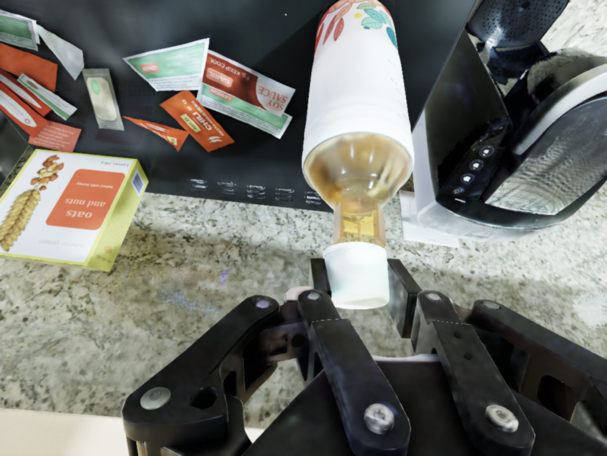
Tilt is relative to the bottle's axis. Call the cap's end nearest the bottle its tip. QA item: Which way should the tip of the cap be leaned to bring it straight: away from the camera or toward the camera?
The tip should be leaned 5° away from the camera.

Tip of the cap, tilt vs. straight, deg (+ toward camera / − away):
5°

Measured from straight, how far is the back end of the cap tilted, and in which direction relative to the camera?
5°, away from the camera

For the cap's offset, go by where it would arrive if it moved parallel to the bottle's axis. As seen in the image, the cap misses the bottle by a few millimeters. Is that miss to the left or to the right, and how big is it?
To the left, 2.7 mm

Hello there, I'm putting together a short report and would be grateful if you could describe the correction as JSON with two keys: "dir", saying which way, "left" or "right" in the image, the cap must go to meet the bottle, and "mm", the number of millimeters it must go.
{"dir": "right", "mm": 2.7}
